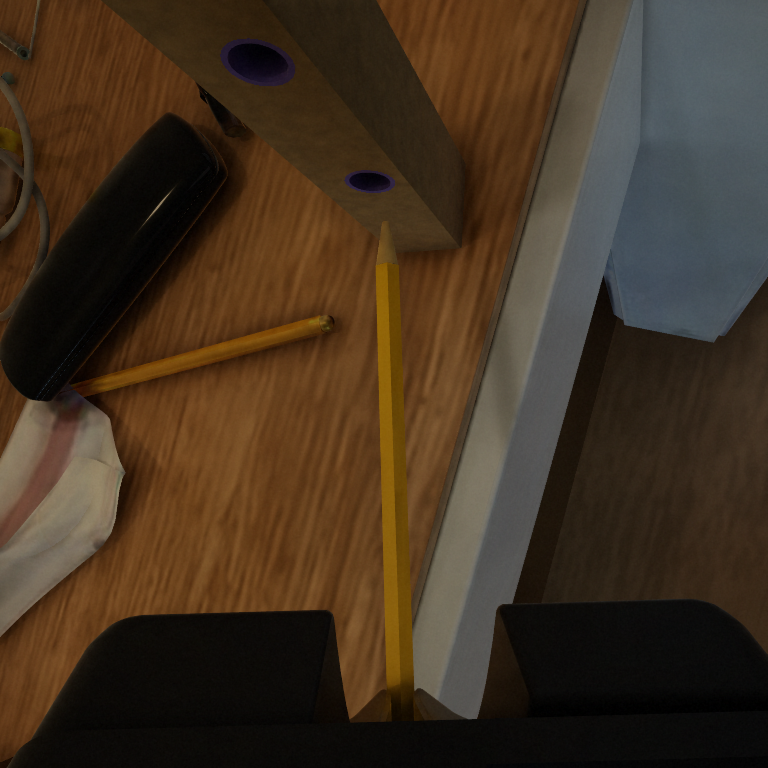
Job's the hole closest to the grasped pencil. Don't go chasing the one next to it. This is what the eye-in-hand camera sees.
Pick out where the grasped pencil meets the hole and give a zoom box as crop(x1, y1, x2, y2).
crop(300, 160, 480, 340)
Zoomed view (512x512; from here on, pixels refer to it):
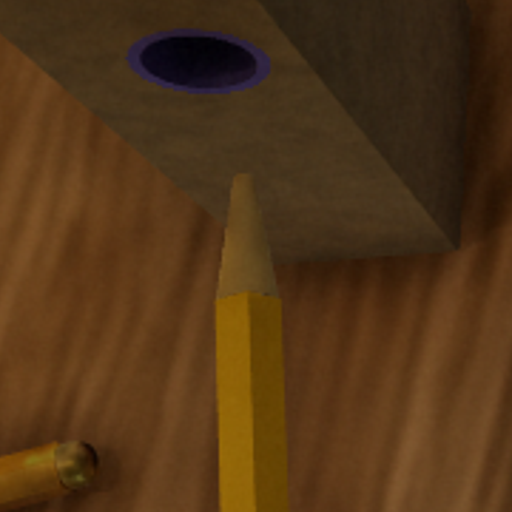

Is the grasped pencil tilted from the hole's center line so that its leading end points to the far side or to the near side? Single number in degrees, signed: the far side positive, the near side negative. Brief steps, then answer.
If it were straight, the grasped pencil would be seen about 69° from end-on
It's seen about 60° from end-on
Its rear end leans 69 - 60 = 9° to the near side, so its leading end points to the far side
So: 9

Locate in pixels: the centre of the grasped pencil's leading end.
(243, 177)

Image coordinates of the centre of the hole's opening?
(198, 63)

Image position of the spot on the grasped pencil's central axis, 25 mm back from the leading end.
(250, 402)

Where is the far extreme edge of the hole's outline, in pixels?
(198, 88)

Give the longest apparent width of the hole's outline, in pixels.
118 px

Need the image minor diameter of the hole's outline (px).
52 px

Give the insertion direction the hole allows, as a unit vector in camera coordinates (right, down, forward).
[0.06, -0.99, 0.09]

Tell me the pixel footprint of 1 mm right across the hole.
9.6

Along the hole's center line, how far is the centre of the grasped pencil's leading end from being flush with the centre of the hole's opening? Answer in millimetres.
11.5 mm

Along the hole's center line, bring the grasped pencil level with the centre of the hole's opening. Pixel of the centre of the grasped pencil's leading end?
(250, 71)
